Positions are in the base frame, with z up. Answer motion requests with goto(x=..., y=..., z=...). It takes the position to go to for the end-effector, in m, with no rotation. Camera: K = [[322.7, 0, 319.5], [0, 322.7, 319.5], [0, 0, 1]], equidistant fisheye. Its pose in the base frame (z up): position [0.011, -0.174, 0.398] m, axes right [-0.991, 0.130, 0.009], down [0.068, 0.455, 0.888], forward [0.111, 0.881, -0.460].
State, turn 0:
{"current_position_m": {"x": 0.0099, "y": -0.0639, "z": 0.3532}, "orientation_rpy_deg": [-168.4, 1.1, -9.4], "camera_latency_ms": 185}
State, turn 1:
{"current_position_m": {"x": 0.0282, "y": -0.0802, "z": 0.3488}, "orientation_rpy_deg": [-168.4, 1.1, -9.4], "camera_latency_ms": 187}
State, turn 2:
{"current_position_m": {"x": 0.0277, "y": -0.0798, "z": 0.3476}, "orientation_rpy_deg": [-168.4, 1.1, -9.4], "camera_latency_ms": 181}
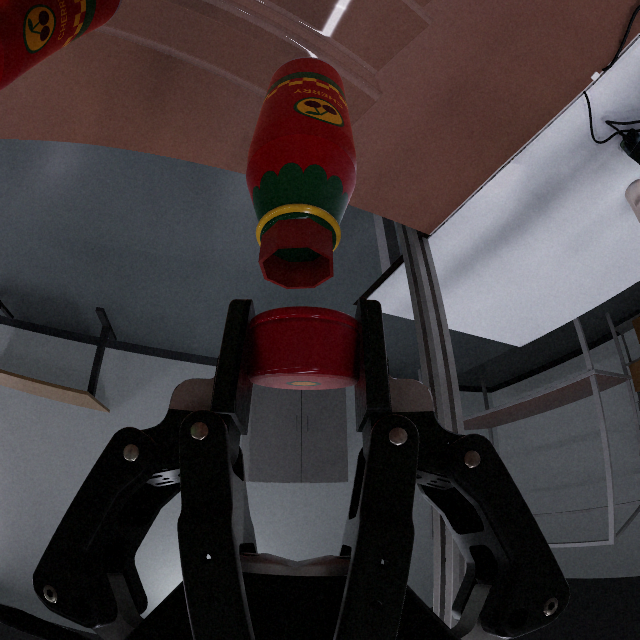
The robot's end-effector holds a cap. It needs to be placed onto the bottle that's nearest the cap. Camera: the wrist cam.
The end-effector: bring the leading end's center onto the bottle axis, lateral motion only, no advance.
goto(x=0.0325, y=-0.0722, z=0.3476)

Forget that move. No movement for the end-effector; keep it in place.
goto(x=0.0277, y=-0.0798, z=0.3476)
